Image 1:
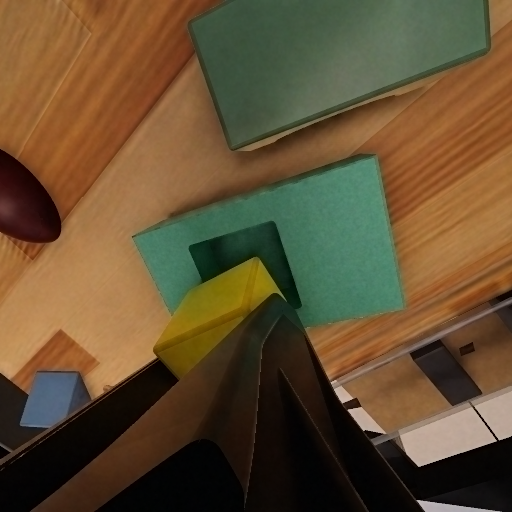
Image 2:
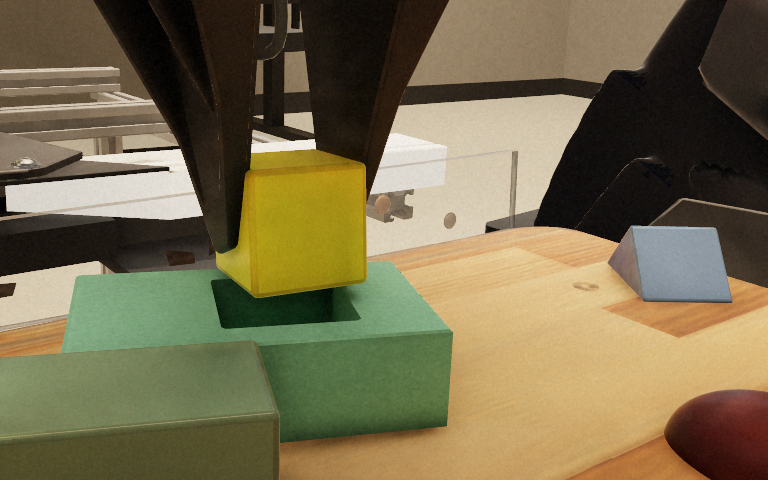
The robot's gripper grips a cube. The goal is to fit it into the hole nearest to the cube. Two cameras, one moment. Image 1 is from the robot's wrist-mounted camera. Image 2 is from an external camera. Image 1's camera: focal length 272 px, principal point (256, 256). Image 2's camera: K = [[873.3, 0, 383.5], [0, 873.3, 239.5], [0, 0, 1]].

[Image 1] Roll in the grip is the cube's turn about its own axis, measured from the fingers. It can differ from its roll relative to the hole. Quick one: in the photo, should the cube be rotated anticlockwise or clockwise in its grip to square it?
It should be rotated anticlockwise in its grip.
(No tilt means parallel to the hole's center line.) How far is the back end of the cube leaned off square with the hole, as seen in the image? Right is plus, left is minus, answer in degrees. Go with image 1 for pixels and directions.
4°
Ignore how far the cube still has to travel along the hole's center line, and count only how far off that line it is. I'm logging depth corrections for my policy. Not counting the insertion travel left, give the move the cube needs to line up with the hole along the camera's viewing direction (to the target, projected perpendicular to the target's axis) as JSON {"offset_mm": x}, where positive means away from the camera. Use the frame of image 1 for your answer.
{"offset_mm": -10}
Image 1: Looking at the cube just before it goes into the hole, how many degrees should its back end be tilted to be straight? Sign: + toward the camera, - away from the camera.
+2°
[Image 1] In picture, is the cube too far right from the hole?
Yes
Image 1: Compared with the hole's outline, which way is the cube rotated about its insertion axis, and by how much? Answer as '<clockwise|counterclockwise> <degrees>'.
counterclockwise 12
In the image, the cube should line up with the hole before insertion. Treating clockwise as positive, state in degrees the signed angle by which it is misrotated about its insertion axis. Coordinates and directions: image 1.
-12°
